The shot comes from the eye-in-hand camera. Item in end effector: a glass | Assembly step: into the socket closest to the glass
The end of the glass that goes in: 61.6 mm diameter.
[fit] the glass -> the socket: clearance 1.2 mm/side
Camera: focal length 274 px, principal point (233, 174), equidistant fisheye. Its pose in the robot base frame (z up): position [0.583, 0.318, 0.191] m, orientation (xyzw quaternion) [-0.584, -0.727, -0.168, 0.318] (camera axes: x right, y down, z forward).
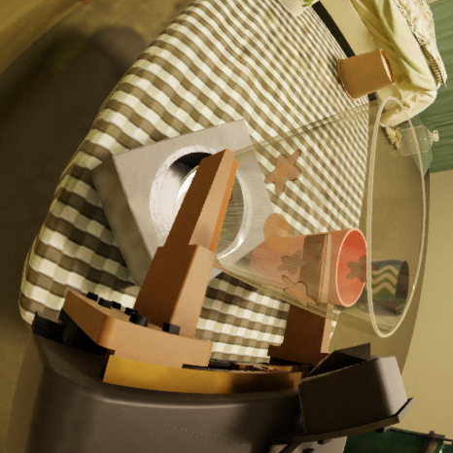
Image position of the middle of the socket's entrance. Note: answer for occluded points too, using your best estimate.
(205, 204)
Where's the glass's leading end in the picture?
(215, 211)
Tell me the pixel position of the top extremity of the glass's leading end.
(214, 162)
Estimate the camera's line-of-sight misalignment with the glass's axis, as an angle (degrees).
37 degrees
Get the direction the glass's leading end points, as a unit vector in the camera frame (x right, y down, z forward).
[-0.66, 0.06, 0.75]
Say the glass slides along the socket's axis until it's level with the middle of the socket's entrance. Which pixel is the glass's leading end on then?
(197, 212)
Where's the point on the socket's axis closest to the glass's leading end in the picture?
(223, 203)
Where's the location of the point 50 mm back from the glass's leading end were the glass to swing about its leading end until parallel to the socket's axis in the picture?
(291, 207)
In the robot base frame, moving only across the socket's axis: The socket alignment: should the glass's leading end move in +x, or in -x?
-x
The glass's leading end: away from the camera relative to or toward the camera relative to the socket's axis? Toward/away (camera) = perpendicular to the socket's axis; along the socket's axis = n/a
toward
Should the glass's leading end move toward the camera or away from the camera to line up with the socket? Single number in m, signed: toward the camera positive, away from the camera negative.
-0.0056
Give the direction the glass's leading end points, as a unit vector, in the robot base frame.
[-0.06, -0.01, -1.00]
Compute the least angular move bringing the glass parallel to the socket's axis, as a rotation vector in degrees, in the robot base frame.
[0, -4, 0]
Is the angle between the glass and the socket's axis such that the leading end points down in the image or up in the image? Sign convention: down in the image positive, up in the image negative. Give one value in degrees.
-4
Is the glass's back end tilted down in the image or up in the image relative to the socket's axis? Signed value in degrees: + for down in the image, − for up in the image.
+4
